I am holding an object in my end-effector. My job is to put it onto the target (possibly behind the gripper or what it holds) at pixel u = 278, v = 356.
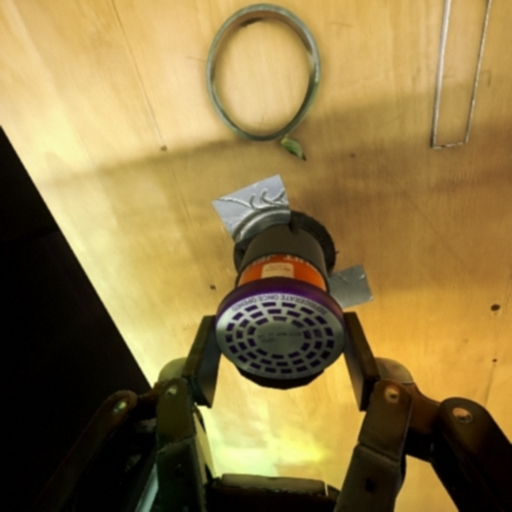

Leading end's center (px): [279, 326]
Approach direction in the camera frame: [0.11, -0.44, 0.89]
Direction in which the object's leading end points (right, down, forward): [0.09, -0.55, 0.83]
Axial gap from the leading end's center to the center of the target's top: 9.4 mm
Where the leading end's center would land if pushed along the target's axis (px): [279, 315]
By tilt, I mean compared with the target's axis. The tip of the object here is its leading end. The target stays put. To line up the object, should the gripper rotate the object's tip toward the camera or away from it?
Rotate the tip 7° away from the camera.
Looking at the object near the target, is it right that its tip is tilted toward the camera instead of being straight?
Yes
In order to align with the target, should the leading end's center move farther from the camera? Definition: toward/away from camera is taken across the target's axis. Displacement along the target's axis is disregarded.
Yes
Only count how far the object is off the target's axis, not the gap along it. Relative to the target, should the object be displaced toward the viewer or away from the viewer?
Away from the viewer
